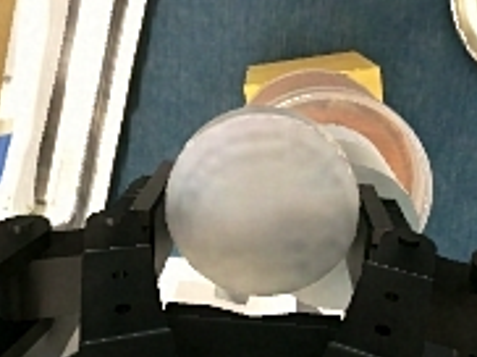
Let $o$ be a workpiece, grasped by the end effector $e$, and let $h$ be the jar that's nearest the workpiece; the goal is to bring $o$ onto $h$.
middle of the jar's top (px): [340, 239]
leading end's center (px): [262, 194]
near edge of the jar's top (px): [328, 163]
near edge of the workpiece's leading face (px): [246, 106]
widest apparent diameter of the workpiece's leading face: 183 px
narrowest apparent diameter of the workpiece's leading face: 171 px
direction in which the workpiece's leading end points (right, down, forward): [0.03, -0.20, 0.98]
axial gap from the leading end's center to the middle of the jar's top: 4.4 mm
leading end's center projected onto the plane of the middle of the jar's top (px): [262, 188]
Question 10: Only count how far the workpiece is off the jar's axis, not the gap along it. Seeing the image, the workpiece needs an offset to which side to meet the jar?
The right
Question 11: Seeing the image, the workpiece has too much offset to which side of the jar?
The left
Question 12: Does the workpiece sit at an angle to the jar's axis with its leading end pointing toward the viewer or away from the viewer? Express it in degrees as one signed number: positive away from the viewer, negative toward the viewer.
1
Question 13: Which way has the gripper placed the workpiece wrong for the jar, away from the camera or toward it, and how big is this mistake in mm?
Toward the camera, 20.2 mm.
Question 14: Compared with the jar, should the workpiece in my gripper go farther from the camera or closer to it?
It should go farther from the camera.
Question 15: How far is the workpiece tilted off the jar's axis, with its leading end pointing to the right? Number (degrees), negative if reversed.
1
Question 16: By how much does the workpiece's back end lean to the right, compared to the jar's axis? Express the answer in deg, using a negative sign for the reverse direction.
-1
